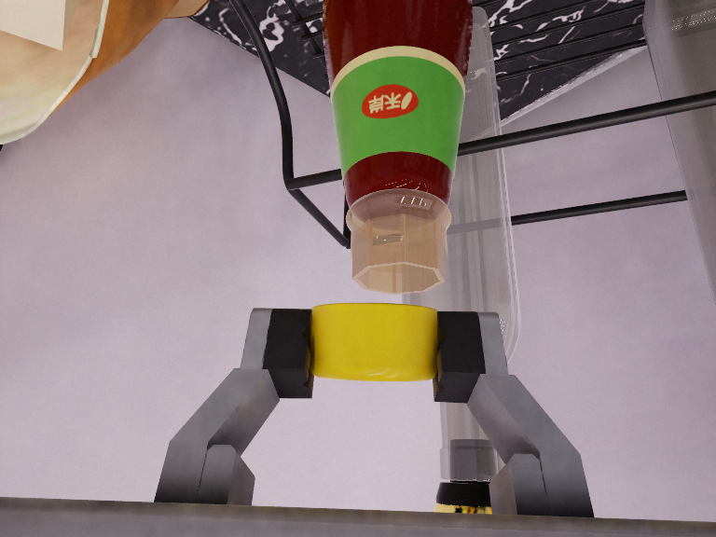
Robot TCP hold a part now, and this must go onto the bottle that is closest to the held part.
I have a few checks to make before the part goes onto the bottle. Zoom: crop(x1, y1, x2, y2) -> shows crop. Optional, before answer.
crop(270, 200, 500, 430)
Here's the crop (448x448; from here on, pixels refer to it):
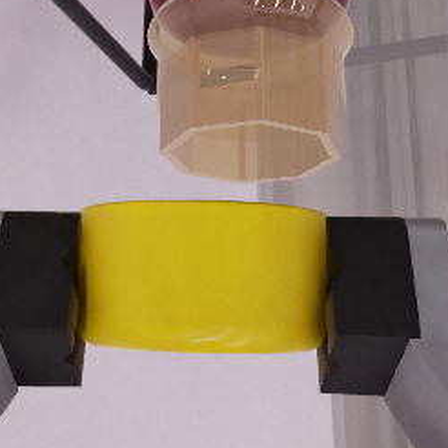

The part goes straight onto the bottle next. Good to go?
No. Swing the part's tail end 12° nearer to the camera, pivoting on its leading end. Shift the part 6 mm to the right and 10 mm further from the camera. Then push it straight on.

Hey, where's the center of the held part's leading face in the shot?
(203, 212)

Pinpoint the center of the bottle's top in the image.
(250, 154)

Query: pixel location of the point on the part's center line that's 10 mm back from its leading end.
(201, 291)

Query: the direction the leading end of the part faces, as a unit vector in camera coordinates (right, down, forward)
[0.02, -0.98, 0.18]

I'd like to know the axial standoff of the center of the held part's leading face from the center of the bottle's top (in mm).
12

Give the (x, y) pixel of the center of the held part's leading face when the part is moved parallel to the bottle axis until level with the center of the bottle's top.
(204, 127)
